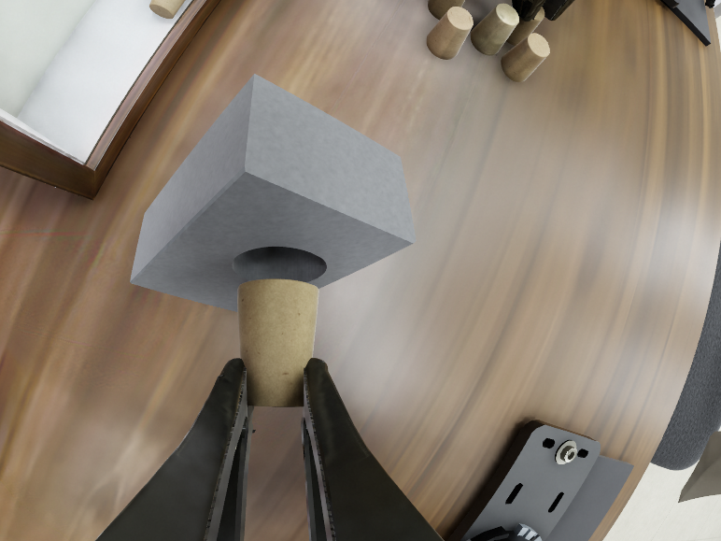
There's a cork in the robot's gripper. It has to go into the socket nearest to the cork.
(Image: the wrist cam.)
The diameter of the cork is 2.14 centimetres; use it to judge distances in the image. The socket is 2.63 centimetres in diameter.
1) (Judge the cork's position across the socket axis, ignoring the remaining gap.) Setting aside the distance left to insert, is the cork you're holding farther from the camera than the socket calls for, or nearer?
Nearer
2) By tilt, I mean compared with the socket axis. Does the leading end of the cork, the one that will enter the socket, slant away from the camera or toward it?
toward
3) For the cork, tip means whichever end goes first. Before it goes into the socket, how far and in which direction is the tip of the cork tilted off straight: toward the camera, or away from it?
6° toward the camera
